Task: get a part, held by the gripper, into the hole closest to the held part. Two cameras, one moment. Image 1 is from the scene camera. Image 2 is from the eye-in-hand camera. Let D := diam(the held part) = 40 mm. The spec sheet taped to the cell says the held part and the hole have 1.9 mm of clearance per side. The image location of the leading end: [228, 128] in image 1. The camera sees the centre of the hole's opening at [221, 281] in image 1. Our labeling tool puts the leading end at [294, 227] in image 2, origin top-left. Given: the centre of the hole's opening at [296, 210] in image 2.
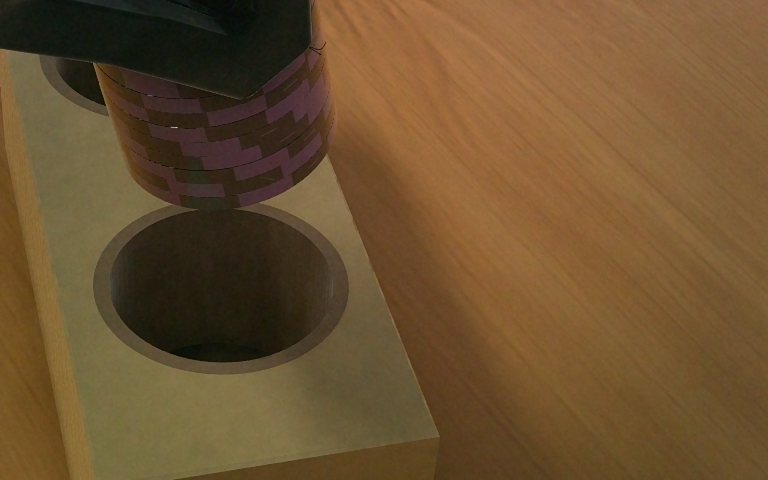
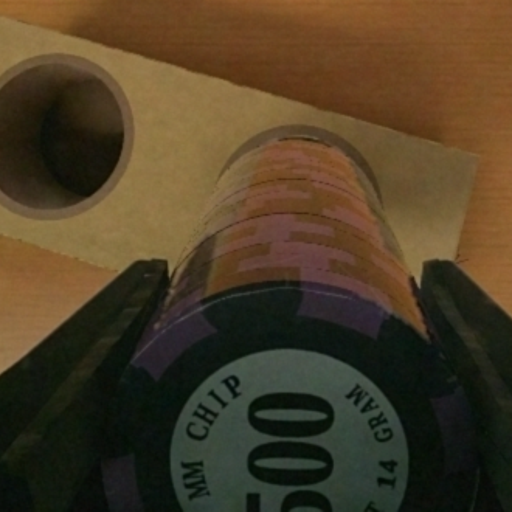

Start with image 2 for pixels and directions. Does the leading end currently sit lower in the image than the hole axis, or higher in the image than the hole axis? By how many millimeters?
0.6 mm higher
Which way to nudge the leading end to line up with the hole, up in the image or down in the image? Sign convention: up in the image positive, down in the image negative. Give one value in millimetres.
-0.6
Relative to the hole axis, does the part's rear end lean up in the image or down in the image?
Down
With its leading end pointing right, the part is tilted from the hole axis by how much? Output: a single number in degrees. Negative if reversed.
-1
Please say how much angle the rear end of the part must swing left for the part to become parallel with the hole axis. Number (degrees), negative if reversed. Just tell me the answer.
1
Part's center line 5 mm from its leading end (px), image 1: [224, 109]
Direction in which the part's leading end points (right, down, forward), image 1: [0.10, 0.65, 0.75]
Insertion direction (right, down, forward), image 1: [-0.08, 0.74, 0.67]
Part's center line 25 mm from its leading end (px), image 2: [293, 277]
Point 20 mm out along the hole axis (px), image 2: [295, 219]
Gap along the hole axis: 38.2 mm
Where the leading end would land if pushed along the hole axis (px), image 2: [296, 208]
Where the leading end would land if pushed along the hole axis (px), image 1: [224, 280]
